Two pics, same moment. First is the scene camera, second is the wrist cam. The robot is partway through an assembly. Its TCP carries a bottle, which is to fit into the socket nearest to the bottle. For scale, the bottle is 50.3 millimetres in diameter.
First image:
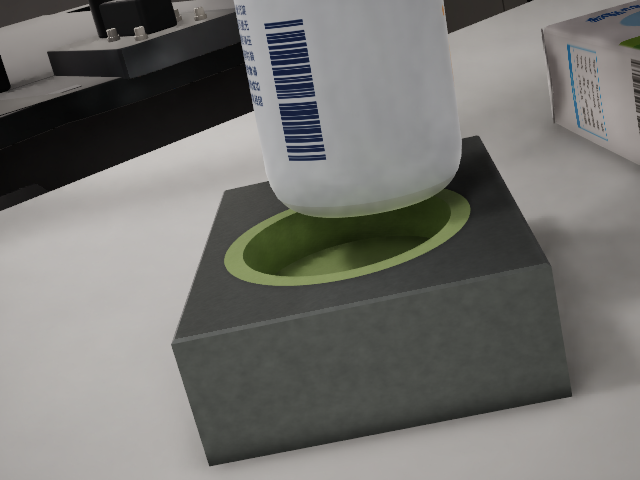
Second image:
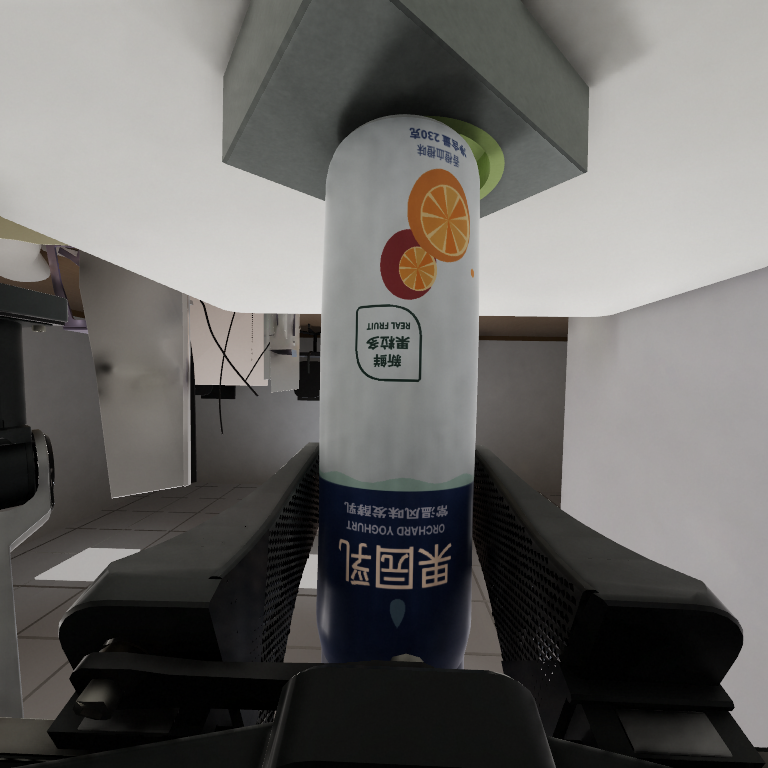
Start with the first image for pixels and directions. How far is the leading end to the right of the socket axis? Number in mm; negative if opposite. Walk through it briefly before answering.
Leading end at (369, 194), socket at (345, 230)
Gap along the axis ≈ 3.5 mm
Pushed straight in, it lands at (371, 206)
Its miss has a component of 30.8 px to the right
Scale that way ≈ 3.95 px/mm
Offset = 30.8 / 3.95 = 7.8 mm
Final answer: 7.8
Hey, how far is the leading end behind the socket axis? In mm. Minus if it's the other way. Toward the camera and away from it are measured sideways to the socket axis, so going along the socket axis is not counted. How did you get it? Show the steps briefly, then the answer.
The first image: leading end at (369, 194), socket at (345, 230)
The second image: leading end at (402, 164), socket at (417, 178)
Let g be the gap along the axis, d the offset away from the first image's camera, and s the offset to the right in the first image
s ≈ 7.8 mm
In the first image it looks 7.7 mm out along the axis: 0.94 g + 0.33 d - 0.01 s = 7.7
In the second image it looks -5.2 mm across the axis (right is positive): -0.77 d + 0.64 s = -5.2
Solving: g = 3.6 mm, d = 13.2 mm
Final answer: 13.2
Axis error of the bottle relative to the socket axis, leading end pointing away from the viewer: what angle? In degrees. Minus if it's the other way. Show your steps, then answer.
If it were straight, the bottle would be seen about 72° from end-on
It's seen about 75° from end-on
Its tail end leans 75 - 72 = 3° away from the viewer, so its leading end points toward the viewer
Final answer: -3
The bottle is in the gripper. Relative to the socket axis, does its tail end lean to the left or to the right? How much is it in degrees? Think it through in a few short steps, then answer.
Leading end at (369, 194)
30 mm back along its center line: (350, 79)
If it were straight, that would be at (343, 81)
The difference has a component of 7.4 px to the right
At about 4.03 px/mm, that's 7.4 / 4.03 = 1.8 mm
Its tail end leans asin(1.8 / 30) = 3° that way, so its leading end points to the left
Final answer: 3° right
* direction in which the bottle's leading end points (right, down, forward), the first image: [0.17, 0.94, 0.29]
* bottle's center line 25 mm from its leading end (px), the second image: (401, 236)
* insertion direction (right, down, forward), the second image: [0.02, -1.00, -0.01]
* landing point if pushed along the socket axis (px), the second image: (402, 153)
